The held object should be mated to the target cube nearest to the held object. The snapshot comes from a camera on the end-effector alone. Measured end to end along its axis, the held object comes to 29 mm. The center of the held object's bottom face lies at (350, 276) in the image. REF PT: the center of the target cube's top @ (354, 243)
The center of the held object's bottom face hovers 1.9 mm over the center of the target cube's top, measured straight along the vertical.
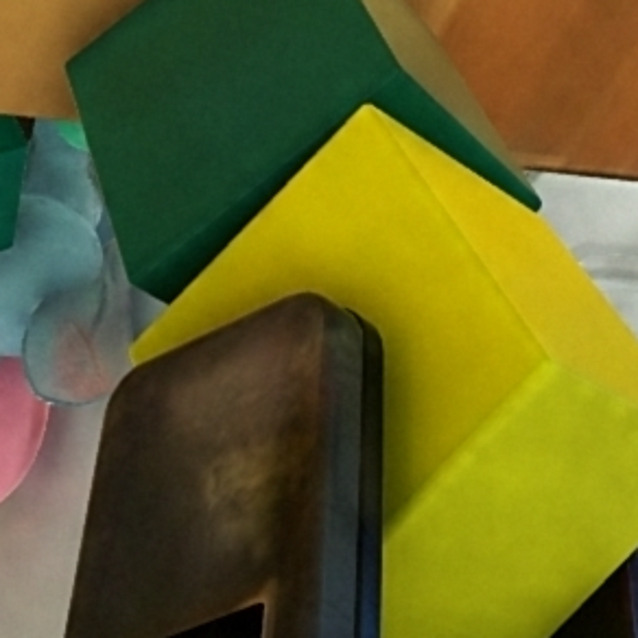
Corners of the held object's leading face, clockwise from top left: (364, 97), (543, 216), (339, 426), (123, 348)
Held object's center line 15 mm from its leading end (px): (425, 404)
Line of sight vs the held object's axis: 52.3 degrees
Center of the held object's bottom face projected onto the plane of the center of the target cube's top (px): (343, 261)
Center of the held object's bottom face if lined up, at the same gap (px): (361, 259)
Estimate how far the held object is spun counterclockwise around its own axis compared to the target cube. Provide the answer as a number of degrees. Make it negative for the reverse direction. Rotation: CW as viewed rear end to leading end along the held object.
+5.9
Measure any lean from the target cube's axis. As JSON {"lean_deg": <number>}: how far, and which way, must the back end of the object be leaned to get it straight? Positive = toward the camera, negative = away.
{"lean_deg": -2.4}
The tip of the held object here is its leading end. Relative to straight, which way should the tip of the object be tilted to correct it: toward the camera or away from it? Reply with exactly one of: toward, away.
toward
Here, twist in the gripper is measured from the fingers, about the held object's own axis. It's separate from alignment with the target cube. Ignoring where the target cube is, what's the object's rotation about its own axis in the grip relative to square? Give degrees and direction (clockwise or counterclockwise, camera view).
2.7° counterclockwise
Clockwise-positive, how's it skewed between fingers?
-2.7°
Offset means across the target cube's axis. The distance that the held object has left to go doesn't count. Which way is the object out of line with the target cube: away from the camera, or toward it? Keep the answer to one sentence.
It is out of line away from the camera.
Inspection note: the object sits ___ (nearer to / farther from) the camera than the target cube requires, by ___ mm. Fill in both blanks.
Farther from, 1.6 mm
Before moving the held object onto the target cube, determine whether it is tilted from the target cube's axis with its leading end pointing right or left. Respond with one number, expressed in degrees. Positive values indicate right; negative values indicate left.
-4.4
